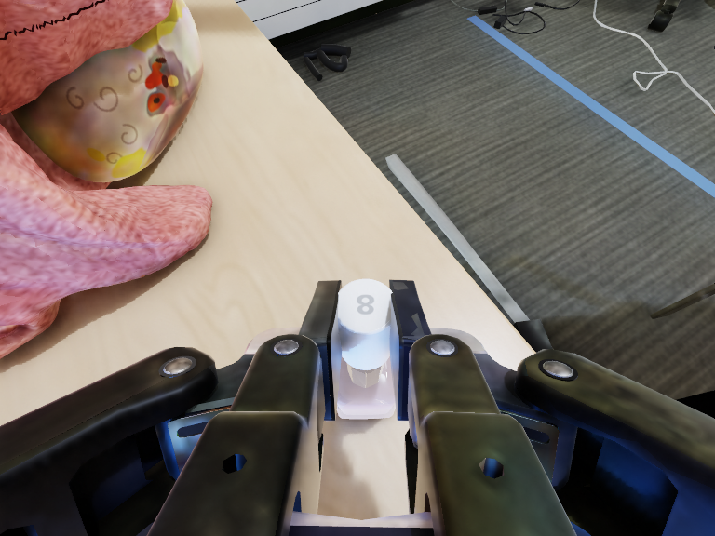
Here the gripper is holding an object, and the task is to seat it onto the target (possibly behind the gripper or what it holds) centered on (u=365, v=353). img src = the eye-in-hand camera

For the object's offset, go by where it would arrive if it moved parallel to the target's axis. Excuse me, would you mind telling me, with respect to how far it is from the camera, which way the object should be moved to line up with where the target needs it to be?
Nearer the camera
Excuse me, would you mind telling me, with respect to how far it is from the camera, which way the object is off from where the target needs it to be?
Too far from the camera
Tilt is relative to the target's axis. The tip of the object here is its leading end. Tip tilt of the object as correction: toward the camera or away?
As correction, the tip should be tilted 5° away from the camera.
